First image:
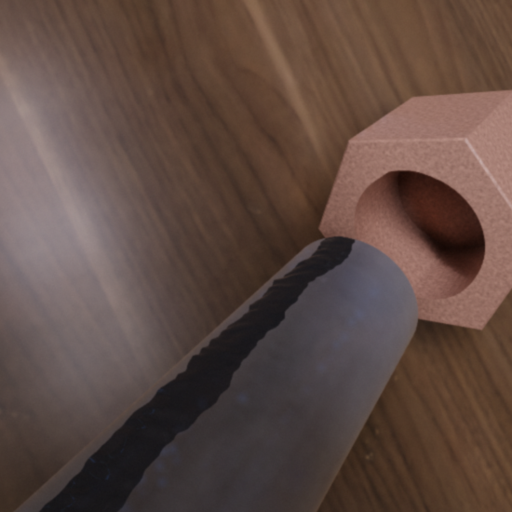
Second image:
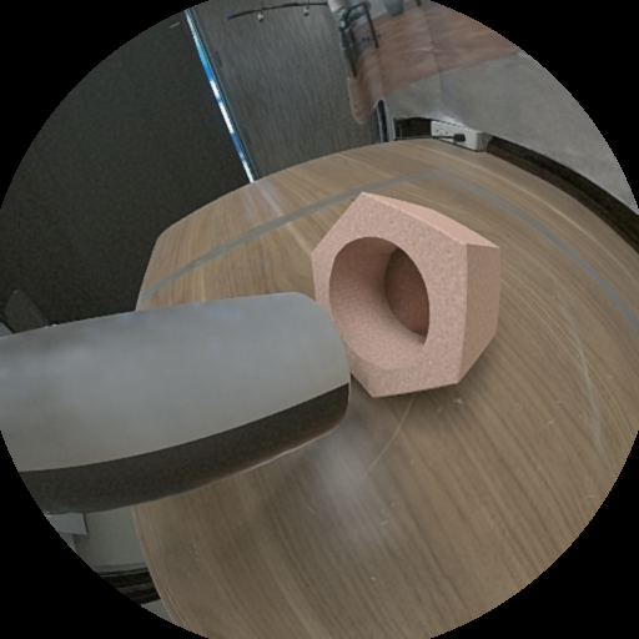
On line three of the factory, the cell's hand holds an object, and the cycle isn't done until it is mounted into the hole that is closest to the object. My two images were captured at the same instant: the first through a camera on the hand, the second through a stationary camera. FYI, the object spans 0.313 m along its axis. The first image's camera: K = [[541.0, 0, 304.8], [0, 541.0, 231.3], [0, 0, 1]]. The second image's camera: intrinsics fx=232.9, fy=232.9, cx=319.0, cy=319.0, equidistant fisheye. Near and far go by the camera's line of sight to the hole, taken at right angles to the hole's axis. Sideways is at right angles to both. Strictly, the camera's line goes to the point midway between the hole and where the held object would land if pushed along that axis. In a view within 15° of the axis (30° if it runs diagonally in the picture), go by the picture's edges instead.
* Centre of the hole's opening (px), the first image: (415, 237)
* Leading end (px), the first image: (351, 300)
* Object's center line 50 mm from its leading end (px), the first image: (273, 399)
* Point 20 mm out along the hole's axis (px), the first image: (390, 266)
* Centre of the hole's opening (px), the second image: (370, 304)
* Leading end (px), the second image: (302, 363)
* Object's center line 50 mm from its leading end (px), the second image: (140, 405)
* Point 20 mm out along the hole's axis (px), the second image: (326, 317)
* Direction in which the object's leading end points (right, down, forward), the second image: [0.77, -0.14, 0.62]
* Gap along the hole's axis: 27.8 mm
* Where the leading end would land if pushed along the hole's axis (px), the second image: (362, 339)
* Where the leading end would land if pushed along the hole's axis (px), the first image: (388, 259)

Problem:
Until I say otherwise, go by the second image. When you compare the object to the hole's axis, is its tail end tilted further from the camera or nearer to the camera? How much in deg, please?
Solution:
Nearer, 5.4 deg

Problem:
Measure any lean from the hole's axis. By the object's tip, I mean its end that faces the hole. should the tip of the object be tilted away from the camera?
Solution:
no

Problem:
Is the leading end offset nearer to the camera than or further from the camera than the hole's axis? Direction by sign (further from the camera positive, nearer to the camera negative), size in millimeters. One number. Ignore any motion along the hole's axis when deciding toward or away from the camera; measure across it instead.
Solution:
10.7

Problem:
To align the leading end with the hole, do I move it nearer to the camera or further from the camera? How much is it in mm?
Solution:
Nearer, 10.7 mm

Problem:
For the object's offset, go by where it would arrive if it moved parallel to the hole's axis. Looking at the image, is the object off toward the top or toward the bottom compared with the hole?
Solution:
It's off toward the bottom of the image.

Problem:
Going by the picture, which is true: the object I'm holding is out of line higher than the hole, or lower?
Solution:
lower

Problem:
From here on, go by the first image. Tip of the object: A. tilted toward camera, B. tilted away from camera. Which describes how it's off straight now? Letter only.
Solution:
B

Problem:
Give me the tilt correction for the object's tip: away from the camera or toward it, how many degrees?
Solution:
Toward the camera, 6.5°

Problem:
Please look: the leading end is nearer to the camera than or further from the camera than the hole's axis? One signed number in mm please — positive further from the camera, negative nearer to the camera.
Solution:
15.3

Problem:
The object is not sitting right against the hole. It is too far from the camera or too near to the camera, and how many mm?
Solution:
Too far from the camera, by 15.3 mm.

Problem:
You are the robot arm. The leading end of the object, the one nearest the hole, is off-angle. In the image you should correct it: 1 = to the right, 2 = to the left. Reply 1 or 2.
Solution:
1

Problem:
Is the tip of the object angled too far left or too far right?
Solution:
Too far left
